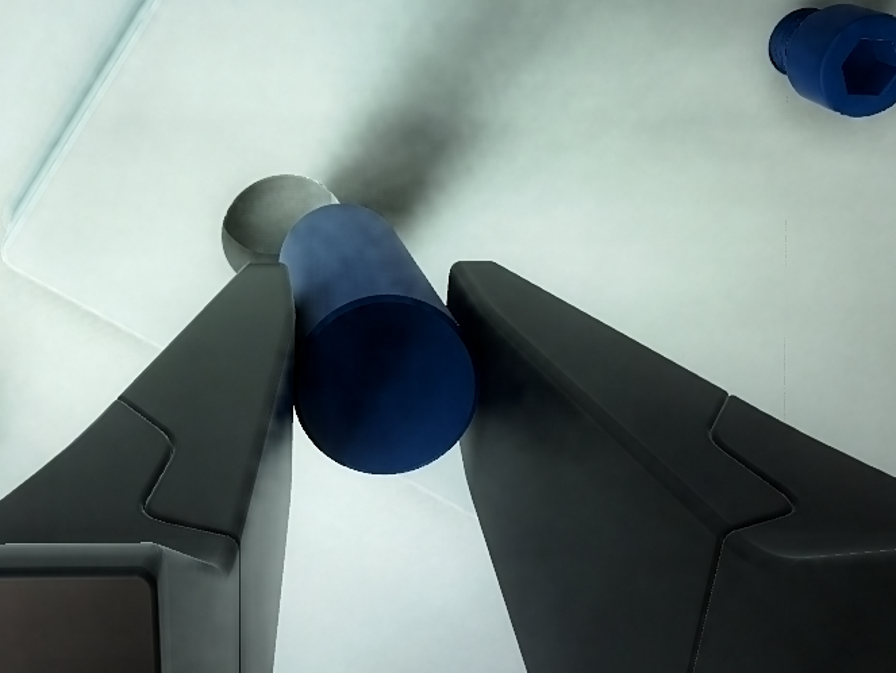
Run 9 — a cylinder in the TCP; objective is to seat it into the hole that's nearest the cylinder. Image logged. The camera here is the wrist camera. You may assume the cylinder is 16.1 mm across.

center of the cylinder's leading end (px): (341, 264)
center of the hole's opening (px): (284, 234)
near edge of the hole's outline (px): (264, 178)
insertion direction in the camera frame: [-0.08, -0.34, 0.94]
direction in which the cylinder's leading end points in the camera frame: [0.00, -0.17, 0.99]
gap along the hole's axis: 8 mm
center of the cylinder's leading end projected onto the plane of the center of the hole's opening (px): (331, 241)
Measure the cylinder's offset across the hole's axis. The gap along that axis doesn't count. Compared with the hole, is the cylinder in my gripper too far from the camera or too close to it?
It's too far from the camera.
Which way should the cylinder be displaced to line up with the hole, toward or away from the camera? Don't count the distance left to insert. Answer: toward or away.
toward
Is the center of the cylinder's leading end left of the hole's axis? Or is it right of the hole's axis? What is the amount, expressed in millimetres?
6 mm right
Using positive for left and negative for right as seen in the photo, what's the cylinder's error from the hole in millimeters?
-6 mm
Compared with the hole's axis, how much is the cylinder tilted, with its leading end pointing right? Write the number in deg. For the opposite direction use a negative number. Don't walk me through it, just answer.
+1
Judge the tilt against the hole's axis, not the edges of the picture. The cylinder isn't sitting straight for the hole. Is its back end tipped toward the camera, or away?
Toward
